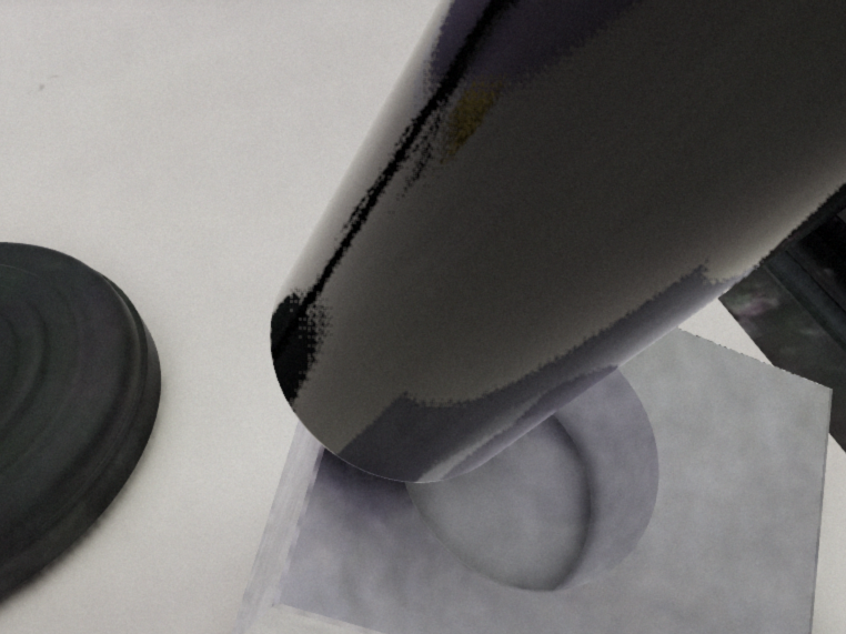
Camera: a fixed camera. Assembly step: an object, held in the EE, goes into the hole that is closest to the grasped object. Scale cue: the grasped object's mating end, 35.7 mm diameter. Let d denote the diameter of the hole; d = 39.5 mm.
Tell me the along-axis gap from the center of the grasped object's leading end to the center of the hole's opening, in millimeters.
4.6 mm

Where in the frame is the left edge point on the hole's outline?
(397, 434)

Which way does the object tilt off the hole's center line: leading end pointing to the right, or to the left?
left

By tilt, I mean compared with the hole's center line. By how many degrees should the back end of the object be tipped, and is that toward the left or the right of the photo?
4°, toward the left.

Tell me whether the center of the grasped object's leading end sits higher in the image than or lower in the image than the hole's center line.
higher

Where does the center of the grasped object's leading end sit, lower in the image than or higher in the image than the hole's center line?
higher

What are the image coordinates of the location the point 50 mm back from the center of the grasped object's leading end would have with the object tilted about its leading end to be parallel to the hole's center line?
(553, 149)

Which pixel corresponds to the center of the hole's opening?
(534, 450)

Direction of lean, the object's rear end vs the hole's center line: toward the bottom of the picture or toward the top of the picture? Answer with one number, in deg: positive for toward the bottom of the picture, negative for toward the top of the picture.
-1

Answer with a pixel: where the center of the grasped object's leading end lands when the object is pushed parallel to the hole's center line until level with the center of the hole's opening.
(391, 369)

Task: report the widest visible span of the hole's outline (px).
282 px

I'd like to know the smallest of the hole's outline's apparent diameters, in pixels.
246 px

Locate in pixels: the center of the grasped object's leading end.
(400, 356)

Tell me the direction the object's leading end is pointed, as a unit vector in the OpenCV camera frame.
[-0.42, 0.32, 0.85]

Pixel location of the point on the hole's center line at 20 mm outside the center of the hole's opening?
(597, 403)
